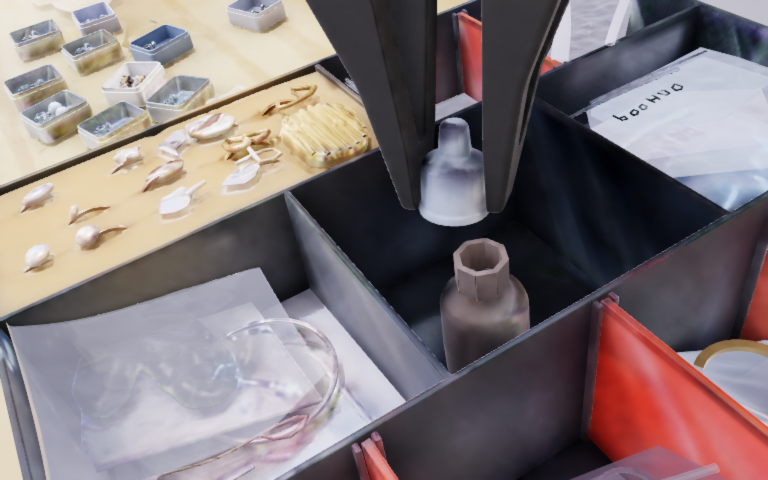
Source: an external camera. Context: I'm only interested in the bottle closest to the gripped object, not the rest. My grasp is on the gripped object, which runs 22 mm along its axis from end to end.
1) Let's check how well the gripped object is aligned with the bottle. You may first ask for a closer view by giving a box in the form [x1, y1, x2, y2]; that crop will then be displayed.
[300, 70, 570, 340]
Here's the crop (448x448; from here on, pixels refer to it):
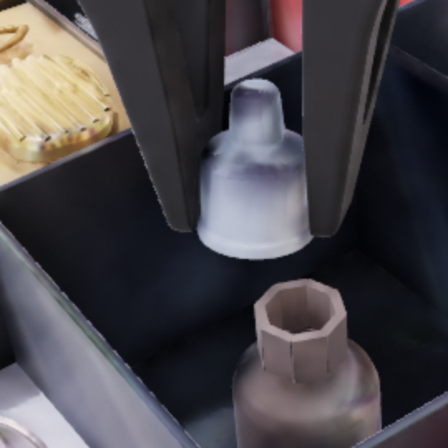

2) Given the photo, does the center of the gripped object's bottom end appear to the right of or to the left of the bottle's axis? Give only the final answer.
left

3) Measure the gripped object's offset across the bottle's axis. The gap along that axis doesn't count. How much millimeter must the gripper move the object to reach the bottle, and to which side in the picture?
5.5 mm to the right

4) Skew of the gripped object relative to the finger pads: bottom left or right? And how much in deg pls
left, 2.1 deg

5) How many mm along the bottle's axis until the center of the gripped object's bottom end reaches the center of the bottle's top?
6.4 mm

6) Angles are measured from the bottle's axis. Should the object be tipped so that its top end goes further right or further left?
left

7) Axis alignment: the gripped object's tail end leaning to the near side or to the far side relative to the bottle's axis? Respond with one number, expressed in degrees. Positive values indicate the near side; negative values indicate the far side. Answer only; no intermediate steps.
-11.5

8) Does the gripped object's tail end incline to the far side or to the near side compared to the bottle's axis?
far side

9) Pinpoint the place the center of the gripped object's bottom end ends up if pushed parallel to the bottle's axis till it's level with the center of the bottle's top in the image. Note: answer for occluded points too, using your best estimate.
[258, 265]

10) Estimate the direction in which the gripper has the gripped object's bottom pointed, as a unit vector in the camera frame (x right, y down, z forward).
[0.05, 0.86, 0.51]

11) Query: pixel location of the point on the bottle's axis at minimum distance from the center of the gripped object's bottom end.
[298, 275]

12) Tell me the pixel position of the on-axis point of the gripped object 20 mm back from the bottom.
[254, 98]

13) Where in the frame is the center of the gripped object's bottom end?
[255, 231]

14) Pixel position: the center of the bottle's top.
[300, 309]

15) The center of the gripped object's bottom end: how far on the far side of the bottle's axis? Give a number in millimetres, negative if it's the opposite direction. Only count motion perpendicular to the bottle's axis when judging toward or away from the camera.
9.9

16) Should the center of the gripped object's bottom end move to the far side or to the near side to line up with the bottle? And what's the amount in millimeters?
near side, 9.9 mm

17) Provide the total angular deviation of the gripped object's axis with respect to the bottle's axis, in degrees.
12.1 deg
